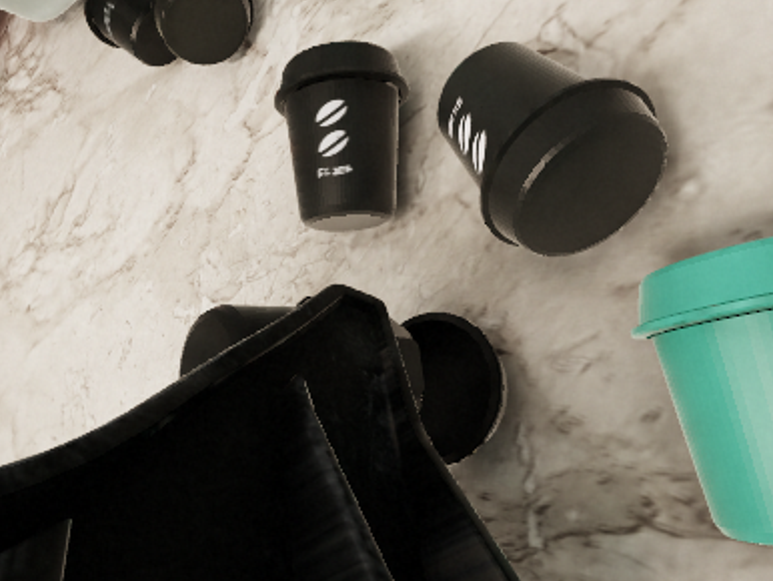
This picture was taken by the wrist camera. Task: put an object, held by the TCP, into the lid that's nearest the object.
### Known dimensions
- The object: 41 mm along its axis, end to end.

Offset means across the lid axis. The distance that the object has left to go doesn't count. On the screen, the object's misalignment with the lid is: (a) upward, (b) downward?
(b) downward

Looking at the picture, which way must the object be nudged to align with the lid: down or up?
Up

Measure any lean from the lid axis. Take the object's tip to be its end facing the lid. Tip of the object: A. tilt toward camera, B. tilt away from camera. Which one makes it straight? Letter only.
B

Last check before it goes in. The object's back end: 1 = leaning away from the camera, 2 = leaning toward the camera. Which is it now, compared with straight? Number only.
1

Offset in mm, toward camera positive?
-1.9 mm
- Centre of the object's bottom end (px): [372, 382]
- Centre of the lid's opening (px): [427, 388]
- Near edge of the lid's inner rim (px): [490, 399]
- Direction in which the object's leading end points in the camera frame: [0.81, 0.08, 0.58]
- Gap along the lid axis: 17.9 mm
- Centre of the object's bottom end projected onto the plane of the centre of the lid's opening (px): [419, 391]
